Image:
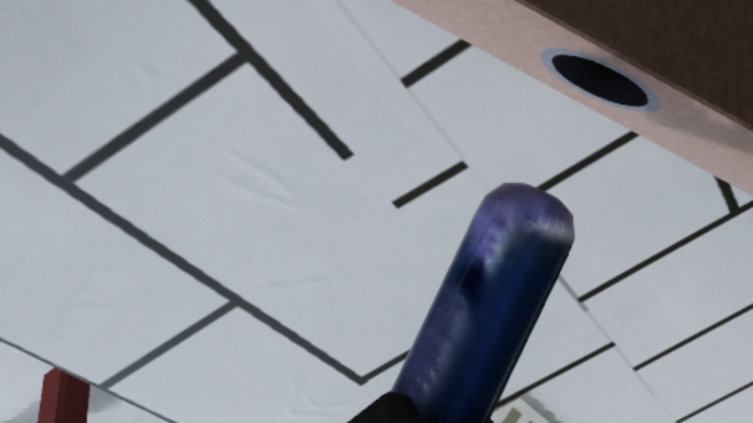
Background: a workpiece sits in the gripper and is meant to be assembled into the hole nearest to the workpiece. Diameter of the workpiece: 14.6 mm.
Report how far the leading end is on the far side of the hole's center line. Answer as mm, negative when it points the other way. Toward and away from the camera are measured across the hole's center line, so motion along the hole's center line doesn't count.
-6
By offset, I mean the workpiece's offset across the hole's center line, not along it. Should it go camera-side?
No.
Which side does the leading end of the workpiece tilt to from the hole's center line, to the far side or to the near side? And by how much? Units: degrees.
near side, 4°
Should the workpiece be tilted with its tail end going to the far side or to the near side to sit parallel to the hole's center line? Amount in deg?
near side, 4°
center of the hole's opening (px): [599, 81]
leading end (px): [541, 191]
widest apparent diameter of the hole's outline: 105 px
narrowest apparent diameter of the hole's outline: 31 px
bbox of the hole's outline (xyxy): [551, 54, 647, 106]
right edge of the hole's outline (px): [647, 103]
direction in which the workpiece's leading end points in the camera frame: [0.43, -0.90, 0.02]
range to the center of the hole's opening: 12.1 cm
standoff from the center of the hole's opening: 20 mm
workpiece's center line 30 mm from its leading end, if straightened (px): [448, 382]
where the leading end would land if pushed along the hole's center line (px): [601, 69]
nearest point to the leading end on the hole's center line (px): [542, 197]
